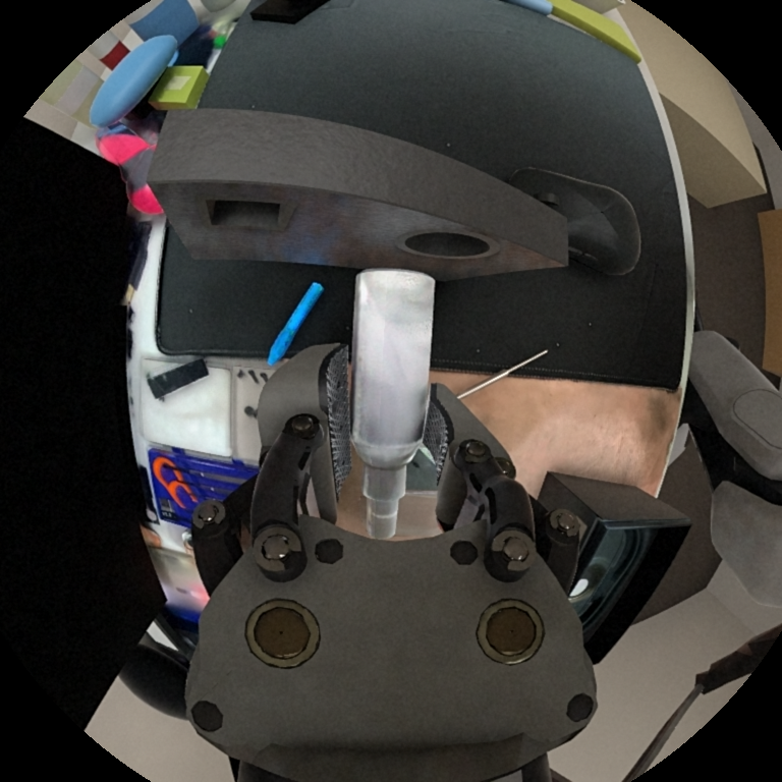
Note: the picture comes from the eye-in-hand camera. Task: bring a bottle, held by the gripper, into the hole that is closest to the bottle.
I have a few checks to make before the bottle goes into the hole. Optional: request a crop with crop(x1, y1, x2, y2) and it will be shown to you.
crop(300, 150, 650, 500)
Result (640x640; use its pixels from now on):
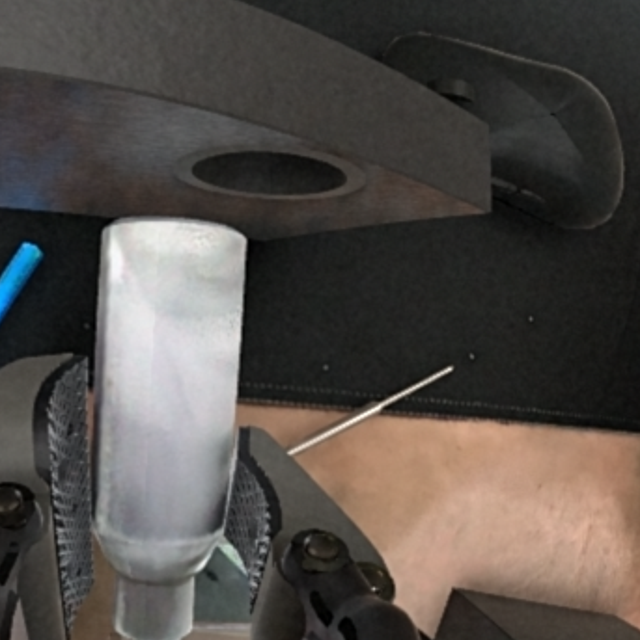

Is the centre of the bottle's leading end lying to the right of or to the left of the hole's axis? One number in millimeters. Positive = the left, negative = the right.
19.3

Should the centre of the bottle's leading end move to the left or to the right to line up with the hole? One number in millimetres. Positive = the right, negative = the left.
19.3

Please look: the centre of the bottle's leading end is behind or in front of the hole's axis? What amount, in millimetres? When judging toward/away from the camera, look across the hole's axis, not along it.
5.9 mm behind

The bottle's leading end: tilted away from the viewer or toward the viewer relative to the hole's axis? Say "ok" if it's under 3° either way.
ok

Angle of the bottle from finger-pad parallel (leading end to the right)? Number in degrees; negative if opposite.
1

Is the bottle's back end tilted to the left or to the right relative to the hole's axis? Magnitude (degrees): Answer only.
0°

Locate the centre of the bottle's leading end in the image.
(174, 225)

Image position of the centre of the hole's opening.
(269, 175)

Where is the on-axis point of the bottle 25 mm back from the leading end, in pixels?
(167, 339)

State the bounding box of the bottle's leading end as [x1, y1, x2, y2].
[107, 211, 240, 236]

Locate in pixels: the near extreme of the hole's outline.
(277, 151)

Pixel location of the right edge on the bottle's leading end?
(240, 229)

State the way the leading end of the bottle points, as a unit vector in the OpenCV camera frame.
[0.06, -0.98, -0.18]

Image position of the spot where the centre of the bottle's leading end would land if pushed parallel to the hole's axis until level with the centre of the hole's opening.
(176, 177)
